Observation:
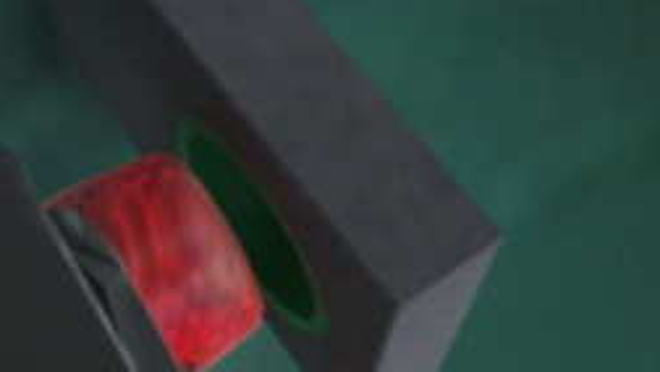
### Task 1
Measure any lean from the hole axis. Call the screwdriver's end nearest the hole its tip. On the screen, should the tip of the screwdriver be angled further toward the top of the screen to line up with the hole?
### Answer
Yes

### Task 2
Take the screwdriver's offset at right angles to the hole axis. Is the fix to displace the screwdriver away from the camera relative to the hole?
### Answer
Yes

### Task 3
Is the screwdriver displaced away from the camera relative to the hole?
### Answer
No

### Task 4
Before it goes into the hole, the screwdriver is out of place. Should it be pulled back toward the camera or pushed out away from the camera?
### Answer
Pushed out

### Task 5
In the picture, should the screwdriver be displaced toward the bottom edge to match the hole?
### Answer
Yes

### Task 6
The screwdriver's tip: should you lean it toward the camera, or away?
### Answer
away

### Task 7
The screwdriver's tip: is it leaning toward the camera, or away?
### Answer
toward
